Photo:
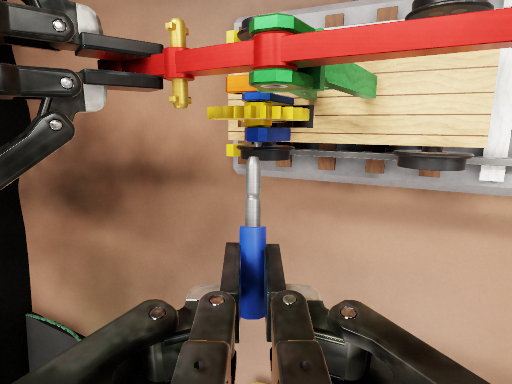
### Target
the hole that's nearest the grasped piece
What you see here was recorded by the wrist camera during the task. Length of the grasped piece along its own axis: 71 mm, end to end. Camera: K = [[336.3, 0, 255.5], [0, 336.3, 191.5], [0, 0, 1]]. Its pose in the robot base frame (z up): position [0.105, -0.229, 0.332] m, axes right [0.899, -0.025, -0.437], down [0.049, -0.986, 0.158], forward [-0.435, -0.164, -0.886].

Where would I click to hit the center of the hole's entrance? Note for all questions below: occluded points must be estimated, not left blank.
(274,86)
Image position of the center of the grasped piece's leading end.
(253,157)
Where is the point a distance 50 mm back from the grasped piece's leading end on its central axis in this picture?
(252,267)
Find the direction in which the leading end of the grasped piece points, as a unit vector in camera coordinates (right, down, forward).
[0.01, -1.00, 0.02]
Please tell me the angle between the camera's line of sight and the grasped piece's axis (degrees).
83.1°
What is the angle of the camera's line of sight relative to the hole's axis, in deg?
83.3°
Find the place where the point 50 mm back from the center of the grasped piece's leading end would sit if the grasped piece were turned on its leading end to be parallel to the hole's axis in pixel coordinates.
(252,260)
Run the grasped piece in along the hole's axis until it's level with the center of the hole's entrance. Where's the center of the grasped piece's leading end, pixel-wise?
(254,85)
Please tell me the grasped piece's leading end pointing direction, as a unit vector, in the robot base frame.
[-0.05, 0.98, -0.18]
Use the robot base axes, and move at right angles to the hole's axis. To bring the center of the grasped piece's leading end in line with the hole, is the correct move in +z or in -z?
-z
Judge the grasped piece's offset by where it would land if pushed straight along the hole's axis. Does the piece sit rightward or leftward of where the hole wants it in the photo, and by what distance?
Leftward, 8.8 mm
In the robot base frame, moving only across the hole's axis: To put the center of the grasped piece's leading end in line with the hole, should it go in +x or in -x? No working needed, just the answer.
+x
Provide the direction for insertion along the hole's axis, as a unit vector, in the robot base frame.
[0.04, 1.00, 0.01]
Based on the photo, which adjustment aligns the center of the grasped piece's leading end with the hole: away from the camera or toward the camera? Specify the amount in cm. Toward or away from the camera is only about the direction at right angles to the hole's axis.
Unclear from this view: probably between 1.20 cm toward and 0.30 cm away. I'd look again from closer, or from another side.
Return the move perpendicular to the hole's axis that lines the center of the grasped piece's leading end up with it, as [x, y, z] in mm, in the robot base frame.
[7.9, -0.3, -3.9]
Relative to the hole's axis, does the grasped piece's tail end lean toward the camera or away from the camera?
toward
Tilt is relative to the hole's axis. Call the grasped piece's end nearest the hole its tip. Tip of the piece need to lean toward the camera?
Yes
